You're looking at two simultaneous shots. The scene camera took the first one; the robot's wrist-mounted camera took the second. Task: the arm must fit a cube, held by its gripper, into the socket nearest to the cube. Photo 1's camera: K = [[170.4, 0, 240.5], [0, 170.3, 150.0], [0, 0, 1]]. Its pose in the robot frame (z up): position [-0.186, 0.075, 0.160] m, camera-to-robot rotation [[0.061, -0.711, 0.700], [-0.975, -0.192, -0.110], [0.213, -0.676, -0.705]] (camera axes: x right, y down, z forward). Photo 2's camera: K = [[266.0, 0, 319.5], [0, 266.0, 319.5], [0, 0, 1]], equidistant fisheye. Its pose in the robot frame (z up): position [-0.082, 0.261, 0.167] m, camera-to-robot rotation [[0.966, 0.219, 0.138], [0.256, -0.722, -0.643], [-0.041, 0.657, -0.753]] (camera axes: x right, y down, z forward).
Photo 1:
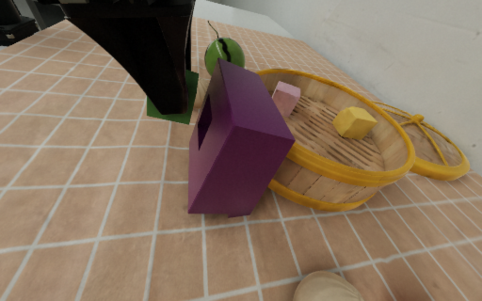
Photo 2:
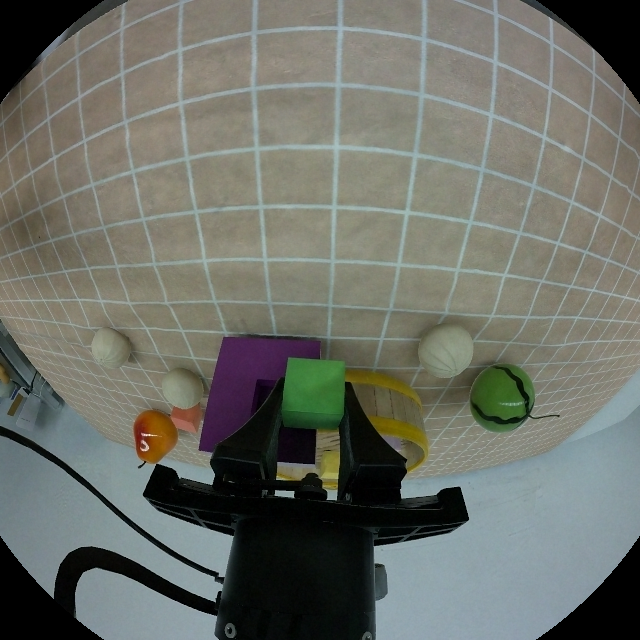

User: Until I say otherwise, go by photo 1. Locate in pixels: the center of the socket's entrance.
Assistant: (203, 121)
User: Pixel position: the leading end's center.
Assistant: (194, 99)
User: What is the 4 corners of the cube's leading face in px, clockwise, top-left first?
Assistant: (199, 72), (197, 91), (189, 125), (192, 104)
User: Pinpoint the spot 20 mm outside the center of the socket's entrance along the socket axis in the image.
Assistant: (178, 115)
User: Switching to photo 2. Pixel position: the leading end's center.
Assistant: (312, 405)
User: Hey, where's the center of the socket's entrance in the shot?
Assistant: (277, 403)
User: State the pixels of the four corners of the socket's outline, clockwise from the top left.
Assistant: (255, 378), (304, 381), (301, 428), (248, 424)
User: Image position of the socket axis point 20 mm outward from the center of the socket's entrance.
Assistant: (272, 393)
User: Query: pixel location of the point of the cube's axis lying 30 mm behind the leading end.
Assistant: (315, 387)
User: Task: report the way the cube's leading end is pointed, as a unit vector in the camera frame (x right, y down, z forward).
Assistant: [-0.07, 0.63, 0.78]
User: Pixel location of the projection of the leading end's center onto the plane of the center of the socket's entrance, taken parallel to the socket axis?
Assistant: (312, 409)
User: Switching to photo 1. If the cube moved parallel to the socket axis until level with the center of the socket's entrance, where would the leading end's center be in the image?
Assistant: (203, 101)
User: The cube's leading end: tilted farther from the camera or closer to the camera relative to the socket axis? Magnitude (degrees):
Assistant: closer, 5°
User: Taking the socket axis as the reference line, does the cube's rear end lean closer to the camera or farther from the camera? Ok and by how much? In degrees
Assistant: farther, 5°
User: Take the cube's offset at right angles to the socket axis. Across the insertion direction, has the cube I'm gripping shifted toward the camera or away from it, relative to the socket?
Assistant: It has shifted away from the camera.
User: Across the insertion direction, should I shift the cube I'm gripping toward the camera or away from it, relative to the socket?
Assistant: I should shift it toward the camera.
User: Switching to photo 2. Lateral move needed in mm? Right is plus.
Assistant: -23 mm
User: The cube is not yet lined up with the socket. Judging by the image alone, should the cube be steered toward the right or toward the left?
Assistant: Toward the left
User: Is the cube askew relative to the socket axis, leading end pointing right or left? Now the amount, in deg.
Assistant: left, 5°
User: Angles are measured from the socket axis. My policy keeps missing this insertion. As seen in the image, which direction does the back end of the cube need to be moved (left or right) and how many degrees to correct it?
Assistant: Left, 5 degrees
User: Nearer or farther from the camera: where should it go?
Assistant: farther
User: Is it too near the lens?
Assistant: Yes
